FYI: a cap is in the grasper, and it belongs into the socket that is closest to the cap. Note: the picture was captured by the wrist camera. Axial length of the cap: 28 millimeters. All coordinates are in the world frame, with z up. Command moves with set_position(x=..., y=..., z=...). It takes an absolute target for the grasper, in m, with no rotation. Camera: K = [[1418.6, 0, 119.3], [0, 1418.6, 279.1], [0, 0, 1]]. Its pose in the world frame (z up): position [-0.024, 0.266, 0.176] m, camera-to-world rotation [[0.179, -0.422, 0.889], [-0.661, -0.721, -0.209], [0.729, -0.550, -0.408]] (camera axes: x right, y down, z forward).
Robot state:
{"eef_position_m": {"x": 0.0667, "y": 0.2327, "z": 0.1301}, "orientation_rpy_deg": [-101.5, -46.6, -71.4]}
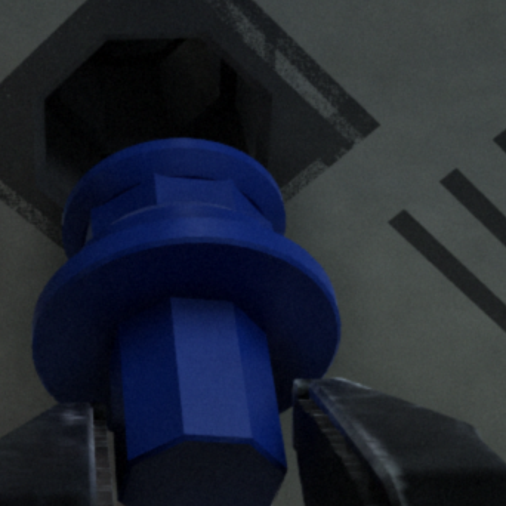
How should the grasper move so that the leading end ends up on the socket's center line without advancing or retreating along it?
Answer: set_position(x=0.0665, y=0.2333, z=0.1297)
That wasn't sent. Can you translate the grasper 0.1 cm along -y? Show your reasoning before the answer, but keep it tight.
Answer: Now at {"x": 0.0667, "y": 0.2327, "z": 0.1301}
Move by {"x": 0.0000, "y": -0.0010, "z": 0.0000}
x: 0.0667 + 0.0000 = 0.0667
y: 0.2327 - 0.0010 = 0.2317
z: 0.1301 + 0.0000 = 0.1301
Final answer: set_position(x=0.0667, y=0.2317, z=0.1301)
